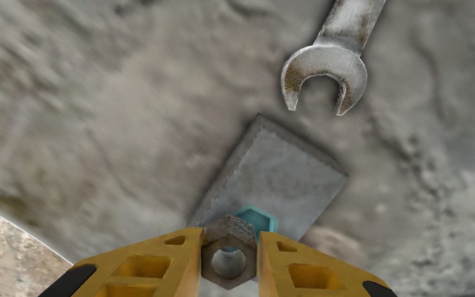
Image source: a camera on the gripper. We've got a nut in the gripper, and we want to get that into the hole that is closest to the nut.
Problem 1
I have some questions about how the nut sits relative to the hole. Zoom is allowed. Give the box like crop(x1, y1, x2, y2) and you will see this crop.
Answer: crop(130, 127, 300, 297)
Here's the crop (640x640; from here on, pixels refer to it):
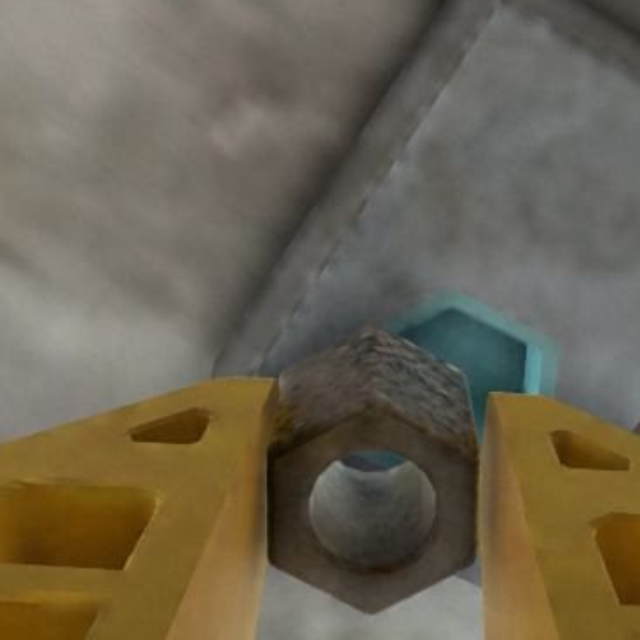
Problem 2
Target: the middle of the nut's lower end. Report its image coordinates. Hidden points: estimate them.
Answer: [372, 423]
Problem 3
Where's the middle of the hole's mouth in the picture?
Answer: [447, 395]
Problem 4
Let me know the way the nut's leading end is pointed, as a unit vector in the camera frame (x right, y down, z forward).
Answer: [-0.03, -0.20, 0.98]
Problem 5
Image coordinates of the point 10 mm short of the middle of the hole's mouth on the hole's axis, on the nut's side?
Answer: [454, 464]
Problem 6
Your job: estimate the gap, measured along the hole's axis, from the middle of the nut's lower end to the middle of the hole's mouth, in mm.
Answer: 7.0 mm
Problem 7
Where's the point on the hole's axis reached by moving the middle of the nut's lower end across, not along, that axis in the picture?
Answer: [451, 442]
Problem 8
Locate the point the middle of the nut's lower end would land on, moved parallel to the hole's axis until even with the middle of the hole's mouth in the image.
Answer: [372, 376]
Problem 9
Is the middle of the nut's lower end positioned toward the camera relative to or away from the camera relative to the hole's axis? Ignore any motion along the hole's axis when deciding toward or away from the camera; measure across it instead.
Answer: toward
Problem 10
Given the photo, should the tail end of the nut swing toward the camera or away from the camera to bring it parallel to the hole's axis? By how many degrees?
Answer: away, 10 degrees
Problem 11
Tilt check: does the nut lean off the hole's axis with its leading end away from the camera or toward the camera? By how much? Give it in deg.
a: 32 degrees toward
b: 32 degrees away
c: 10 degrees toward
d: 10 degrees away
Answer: d
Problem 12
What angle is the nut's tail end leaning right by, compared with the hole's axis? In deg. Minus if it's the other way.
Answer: 1
